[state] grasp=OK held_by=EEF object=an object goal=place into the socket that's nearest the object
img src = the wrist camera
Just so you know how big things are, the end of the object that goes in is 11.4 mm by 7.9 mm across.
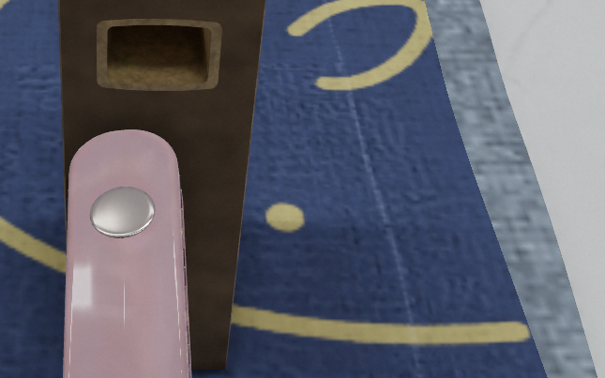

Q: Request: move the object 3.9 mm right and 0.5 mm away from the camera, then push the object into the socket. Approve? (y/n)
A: No. Tilt the object's rear end 8 degrees toward the camera, pivoting on its leading end. Roll it 8 degrees clockwise, as seen from its rear end. Then make that move, and guide it straight in.
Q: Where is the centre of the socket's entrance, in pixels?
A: (158, 55)
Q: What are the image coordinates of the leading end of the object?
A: (126, 149)
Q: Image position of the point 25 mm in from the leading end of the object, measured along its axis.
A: (128, 347)
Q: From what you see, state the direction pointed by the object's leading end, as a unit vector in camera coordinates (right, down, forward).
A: [-0.04, -0.79, 0.61]
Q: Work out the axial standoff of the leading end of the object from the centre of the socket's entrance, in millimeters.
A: 17.6 mm
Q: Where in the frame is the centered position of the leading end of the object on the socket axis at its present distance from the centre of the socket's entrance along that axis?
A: (162, 152)
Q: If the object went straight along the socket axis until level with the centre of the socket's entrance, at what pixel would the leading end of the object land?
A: (125, 52)
